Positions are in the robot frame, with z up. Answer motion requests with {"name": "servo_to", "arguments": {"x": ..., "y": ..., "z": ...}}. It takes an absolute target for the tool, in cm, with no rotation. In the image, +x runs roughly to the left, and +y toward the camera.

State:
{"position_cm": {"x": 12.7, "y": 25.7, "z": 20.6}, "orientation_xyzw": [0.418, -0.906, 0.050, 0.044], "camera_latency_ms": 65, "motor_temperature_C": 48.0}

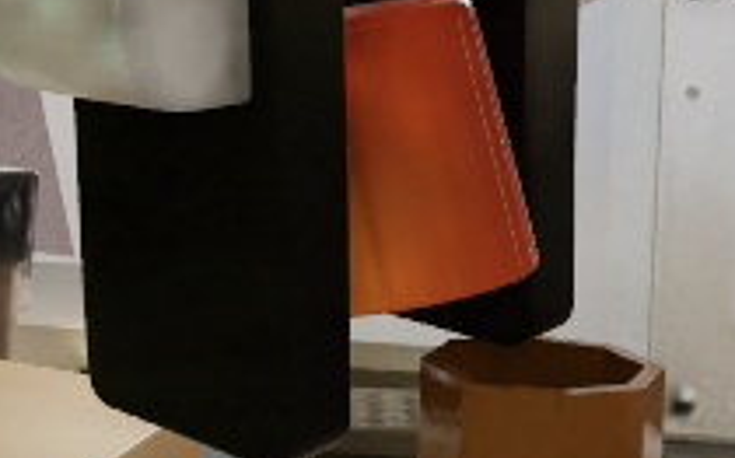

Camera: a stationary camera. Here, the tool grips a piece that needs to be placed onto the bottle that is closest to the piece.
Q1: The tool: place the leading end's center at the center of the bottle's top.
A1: {"name": "servo_to", "arguments": {"x": 11.5, "y": 25.3, "z": 20.0}}
